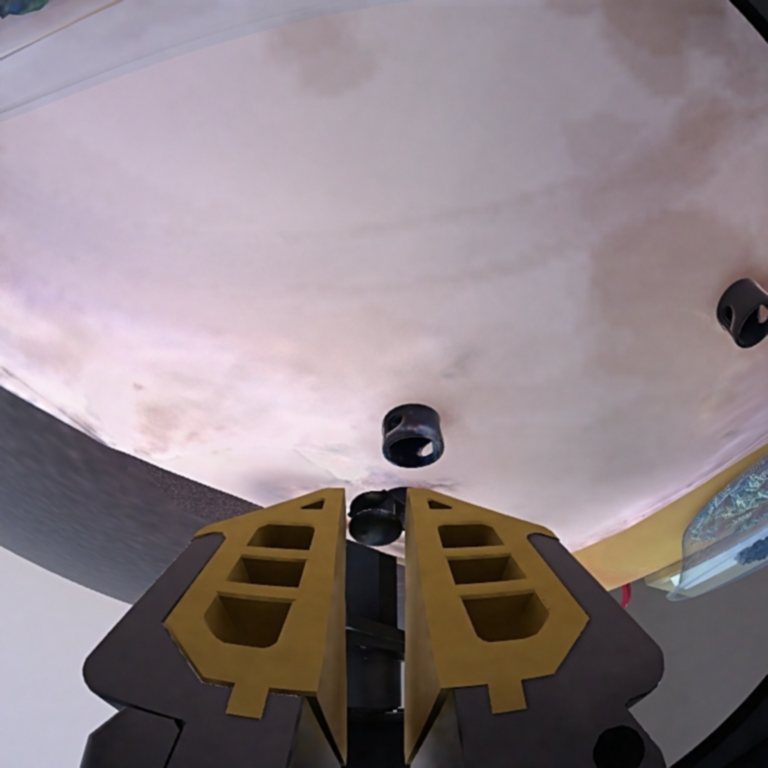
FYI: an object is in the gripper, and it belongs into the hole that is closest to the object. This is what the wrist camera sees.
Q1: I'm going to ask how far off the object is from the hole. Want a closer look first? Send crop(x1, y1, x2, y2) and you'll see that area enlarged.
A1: crop(290, 410, 490, 610)
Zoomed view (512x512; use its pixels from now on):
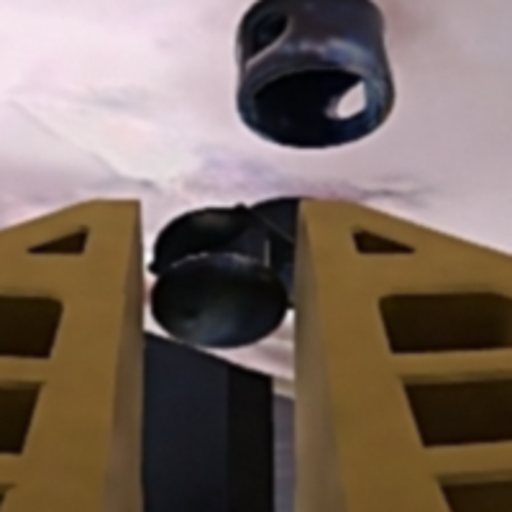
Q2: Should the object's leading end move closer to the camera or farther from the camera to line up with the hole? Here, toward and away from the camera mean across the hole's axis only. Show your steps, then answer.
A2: Leading end at (219, 251), hole at (316, 108)
Gap along the axis ≈ 12.9 mm
Pushed straight in, it lands at (220, 143)
Its miss has a component of 32.9 px farther from the camera
Scale that way ≈ 5.35 px/mm
Offset = 32.9 / 5.35 = 6.1 mm
Answer: Closer
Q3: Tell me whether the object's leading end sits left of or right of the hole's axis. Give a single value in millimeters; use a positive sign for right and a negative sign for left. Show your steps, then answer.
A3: Leading end at (219, 251), hole at (316, 108)
Gap along the axis ≈ 12.9 mm
Pushed straight in, it lands at (220, 143)
Its miss has a component of 95.9 px left
Scale that way ≈ 9.66 px/mm
Offset = 95.9 / 9.66 = 9.9 mm
Answer: -9.9
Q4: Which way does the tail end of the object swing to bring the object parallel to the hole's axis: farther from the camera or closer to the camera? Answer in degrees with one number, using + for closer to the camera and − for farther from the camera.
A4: -16
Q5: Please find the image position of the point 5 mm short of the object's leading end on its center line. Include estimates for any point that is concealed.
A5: (219, 289)
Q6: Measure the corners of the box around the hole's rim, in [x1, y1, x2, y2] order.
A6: [250, 69, 381, 144]
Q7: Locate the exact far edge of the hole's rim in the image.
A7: (314, 144)
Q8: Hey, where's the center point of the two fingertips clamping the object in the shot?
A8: (219, 231)
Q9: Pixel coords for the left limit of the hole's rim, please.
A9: (250, 109)
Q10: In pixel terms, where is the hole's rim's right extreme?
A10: (382, 106)
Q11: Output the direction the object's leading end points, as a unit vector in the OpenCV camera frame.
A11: [-0.01, -0.49, 0.87]
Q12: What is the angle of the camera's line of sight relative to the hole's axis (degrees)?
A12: 55°
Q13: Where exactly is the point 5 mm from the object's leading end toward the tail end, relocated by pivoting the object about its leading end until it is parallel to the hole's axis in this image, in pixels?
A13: (218, 297)
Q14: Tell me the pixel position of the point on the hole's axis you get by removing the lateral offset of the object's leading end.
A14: (321, 220)
